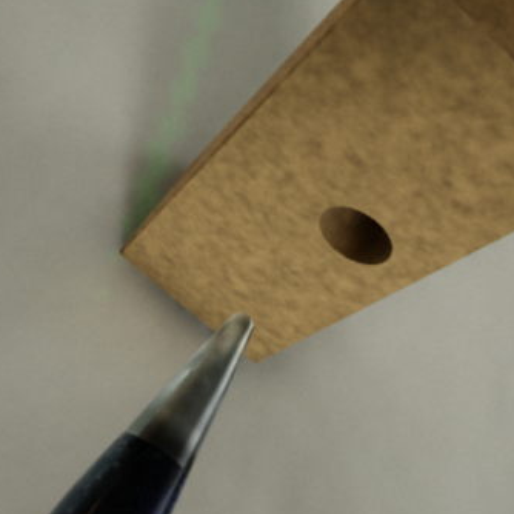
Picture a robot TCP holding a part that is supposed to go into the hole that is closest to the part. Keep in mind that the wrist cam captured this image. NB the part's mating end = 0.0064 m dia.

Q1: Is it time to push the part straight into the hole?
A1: No. Swing the part's rear end 6.1 deg toward the camera, pivoting on its leading end. Shift the part 6.2 mm right and 13.7 mm away from the camera. Then guide it straight in.
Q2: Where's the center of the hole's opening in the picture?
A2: (355, 236)
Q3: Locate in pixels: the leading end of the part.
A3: (245, 317)
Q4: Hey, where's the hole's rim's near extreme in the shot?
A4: (369, 216)
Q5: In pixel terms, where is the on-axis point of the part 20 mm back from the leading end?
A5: (148, 463)
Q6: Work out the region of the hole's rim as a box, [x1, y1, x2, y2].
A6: [319, 206, 392, 264]
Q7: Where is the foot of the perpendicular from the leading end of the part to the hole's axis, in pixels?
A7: (261, 386)
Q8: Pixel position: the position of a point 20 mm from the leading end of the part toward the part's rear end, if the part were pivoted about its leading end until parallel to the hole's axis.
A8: (150, 459)
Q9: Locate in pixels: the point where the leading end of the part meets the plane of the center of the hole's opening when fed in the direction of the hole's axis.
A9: (350, 161)
